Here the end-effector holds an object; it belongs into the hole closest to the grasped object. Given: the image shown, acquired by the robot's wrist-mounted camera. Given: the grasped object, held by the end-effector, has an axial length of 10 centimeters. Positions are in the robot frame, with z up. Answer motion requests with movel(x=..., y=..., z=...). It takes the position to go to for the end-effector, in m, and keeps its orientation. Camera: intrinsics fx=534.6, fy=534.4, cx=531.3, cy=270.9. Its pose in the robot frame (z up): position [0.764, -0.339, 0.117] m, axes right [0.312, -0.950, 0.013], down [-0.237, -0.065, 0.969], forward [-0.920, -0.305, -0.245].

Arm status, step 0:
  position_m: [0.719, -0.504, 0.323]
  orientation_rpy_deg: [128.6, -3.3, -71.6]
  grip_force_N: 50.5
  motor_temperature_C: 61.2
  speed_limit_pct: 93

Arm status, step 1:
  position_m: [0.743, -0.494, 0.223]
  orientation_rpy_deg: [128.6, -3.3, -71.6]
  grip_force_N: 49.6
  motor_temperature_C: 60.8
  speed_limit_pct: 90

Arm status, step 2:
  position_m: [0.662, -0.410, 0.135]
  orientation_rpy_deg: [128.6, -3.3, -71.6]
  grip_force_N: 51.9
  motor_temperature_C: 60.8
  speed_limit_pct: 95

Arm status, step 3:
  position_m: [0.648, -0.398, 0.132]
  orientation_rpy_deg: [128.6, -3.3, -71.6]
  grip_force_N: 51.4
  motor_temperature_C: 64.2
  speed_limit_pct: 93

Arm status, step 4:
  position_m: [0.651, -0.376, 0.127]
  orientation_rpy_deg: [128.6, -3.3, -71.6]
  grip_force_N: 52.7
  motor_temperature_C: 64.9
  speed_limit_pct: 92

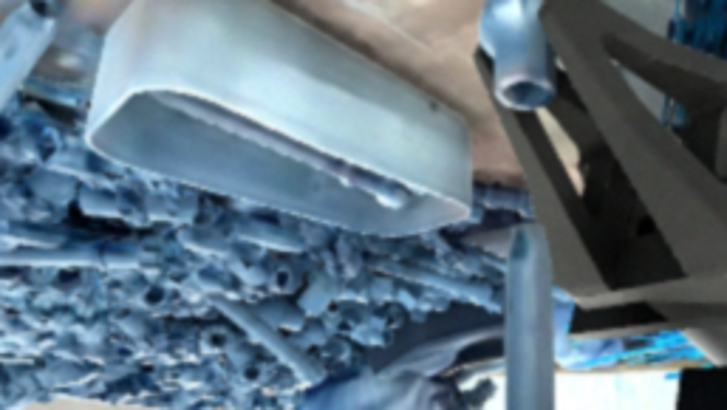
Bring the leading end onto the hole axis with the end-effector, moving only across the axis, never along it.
movel(x=0.650, y=-0.376, z=0.127)
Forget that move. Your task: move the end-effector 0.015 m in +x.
movel(x=0.666, y=-0.376, z=0.127)
